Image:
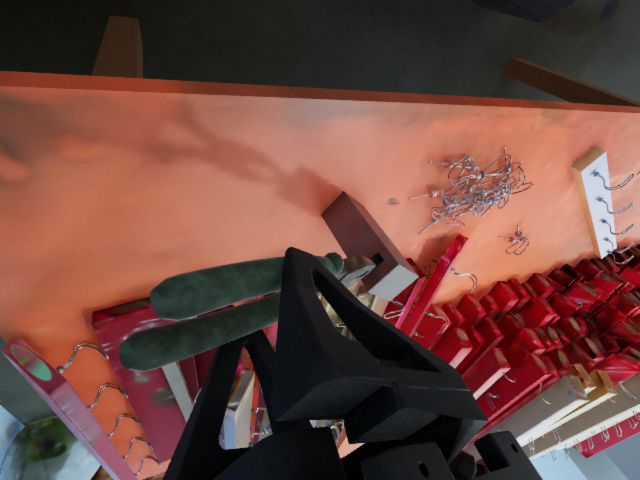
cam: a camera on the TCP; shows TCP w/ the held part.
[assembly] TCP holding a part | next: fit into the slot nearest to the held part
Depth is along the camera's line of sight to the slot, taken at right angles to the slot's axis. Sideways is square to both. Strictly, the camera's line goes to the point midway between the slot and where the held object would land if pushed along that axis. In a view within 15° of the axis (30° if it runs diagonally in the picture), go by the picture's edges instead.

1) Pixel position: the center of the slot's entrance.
[372, 263]

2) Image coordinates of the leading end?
[371, 267]

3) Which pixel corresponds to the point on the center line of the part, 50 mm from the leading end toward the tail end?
[337, 276]

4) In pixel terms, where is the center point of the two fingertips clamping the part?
[269, 286]

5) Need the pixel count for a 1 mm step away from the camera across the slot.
1.1

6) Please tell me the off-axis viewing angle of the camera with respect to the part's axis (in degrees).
26°

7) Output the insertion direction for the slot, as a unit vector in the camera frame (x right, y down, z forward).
[0.64, 0.34, 0.69]

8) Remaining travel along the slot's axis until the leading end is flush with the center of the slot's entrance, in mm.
3.9 mm

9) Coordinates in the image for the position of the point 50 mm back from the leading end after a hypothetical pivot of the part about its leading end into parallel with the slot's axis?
[329, 245]

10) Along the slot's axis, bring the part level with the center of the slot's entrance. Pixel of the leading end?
[373, 268]

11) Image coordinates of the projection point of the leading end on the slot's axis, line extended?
[369, 262]

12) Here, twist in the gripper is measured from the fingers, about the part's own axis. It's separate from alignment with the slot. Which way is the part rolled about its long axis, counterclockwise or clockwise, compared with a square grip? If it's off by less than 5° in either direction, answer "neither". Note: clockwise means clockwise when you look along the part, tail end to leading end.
neither

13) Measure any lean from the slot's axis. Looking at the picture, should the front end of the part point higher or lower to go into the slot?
lower

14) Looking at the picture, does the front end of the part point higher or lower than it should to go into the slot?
higher

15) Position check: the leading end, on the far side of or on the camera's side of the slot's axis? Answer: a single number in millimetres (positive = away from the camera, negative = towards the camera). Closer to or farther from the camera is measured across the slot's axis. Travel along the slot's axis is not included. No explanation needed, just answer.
-3.5

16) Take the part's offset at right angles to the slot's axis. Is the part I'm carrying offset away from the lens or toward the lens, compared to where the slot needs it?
It's offset toward the lens.

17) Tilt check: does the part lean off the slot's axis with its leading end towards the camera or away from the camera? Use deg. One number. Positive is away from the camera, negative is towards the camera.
17

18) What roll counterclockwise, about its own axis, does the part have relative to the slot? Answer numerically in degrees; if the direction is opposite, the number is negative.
-1

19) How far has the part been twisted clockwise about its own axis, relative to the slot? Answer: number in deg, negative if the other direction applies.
1
